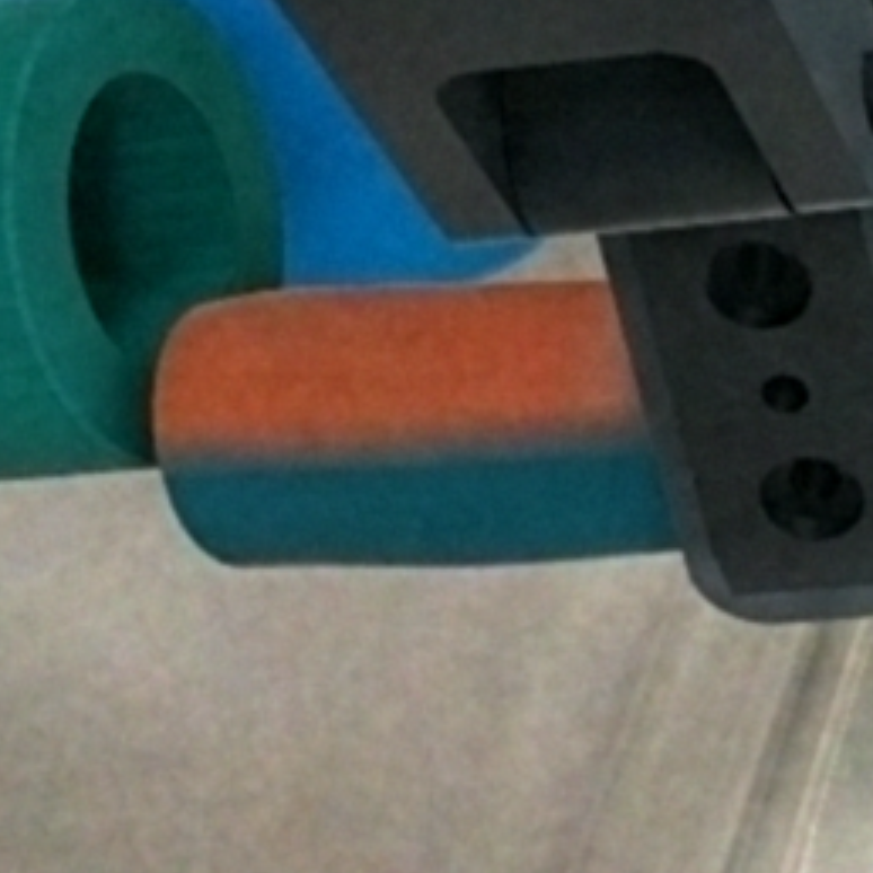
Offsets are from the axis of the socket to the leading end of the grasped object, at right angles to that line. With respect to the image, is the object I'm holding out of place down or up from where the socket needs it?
down
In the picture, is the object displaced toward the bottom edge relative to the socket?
Yes
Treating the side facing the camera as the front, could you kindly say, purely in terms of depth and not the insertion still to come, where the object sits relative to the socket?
Behind it
